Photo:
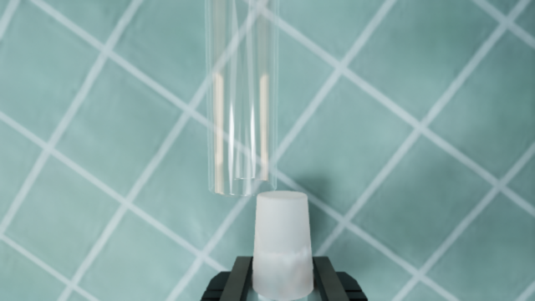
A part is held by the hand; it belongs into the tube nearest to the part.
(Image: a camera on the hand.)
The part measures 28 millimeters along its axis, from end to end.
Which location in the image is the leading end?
(282, 193)

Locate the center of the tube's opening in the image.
(243, 187)

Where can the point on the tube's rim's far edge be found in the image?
(245, 180)

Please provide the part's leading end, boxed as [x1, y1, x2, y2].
[256, 190, 307, 198]

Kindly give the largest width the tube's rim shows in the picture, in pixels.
62 px

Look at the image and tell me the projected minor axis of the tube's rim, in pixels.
17 px

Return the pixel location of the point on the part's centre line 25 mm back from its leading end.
(282, 273)

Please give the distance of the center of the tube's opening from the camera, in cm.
7.3 cm

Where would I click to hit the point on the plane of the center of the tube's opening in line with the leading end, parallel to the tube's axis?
(282, 183)

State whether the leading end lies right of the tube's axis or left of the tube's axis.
right

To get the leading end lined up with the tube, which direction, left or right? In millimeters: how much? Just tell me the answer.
left, 12 mm

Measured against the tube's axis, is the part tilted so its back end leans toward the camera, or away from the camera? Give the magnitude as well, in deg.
toward, 8 deg

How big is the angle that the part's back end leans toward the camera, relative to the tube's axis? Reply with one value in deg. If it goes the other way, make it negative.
+8

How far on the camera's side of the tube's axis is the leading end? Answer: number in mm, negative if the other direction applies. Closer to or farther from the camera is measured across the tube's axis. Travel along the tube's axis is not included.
-5
